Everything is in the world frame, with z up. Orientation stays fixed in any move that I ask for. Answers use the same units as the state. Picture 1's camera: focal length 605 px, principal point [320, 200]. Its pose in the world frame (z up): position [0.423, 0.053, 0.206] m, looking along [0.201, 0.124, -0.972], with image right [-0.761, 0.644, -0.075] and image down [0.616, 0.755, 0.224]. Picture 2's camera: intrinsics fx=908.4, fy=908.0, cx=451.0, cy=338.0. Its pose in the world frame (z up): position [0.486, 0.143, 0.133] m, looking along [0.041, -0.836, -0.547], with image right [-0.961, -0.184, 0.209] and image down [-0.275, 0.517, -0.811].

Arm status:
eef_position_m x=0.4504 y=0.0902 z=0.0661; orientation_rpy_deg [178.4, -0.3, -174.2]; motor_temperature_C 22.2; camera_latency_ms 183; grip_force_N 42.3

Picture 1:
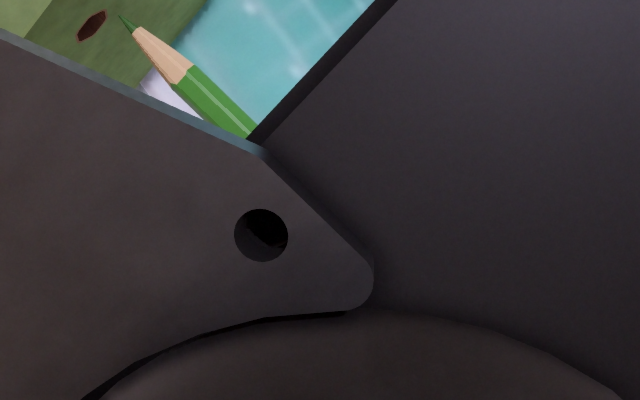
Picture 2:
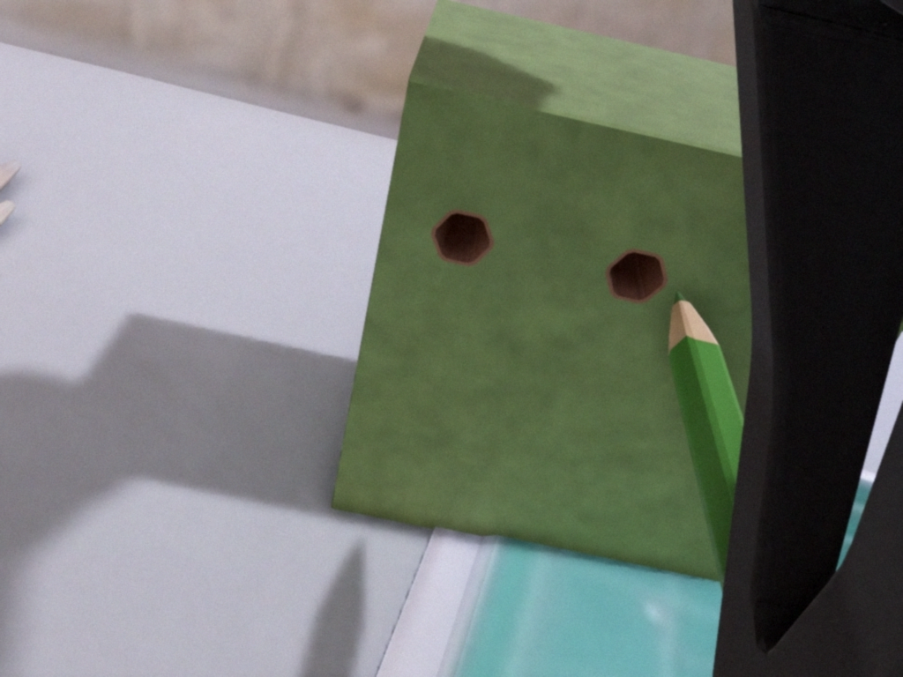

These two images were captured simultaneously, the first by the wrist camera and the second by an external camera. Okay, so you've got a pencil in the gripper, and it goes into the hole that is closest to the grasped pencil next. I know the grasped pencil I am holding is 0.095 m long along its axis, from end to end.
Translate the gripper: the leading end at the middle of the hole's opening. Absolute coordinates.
x=0.4571 y=0.0876 z=0.0656
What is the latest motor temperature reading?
22.2 C
